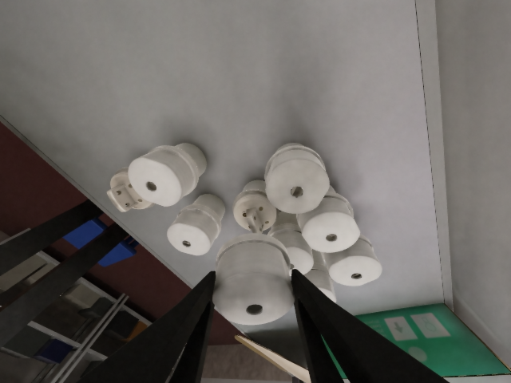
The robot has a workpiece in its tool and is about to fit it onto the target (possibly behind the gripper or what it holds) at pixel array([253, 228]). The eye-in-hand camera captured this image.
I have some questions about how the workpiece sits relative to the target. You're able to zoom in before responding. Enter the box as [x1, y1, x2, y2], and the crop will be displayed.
[160, 160, 330, 330]
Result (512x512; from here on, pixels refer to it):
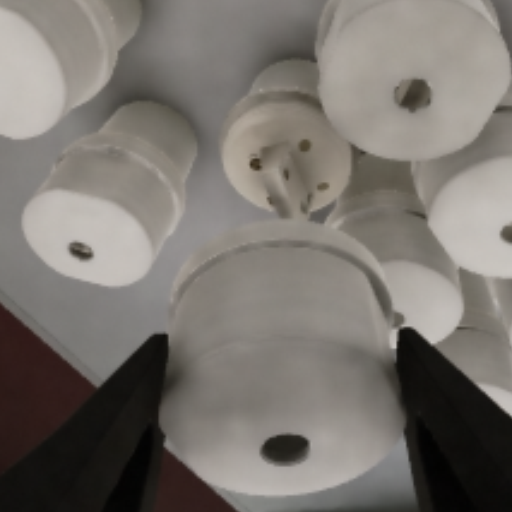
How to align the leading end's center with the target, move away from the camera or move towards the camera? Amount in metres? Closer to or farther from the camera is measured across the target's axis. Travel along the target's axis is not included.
0.0006 m away
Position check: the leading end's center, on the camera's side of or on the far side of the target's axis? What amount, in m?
0.0006 m to the camera's side
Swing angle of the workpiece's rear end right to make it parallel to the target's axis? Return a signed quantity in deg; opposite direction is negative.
-10
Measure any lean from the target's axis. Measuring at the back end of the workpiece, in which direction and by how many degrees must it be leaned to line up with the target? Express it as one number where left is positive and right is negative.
+10°
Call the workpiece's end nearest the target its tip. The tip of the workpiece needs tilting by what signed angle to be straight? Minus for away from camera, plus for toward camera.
+7°
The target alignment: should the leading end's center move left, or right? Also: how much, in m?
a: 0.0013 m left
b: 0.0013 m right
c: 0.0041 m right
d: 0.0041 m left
d
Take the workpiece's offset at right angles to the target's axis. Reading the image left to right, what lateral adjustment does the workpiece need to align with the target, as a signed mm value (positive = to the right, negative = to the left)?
-4.1 mm
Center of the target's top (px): [283, 206]
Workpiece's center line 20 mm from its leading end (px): [283, 388]
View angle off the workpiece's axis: 48°
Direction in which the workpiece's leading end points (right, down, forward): [-0.05, -0.41, 0.91]
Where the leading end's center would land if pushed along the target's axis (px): [297, 207]
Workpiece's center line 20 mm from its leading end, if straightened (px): [265, 393]
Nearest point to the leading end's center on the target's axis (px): [262, 303]
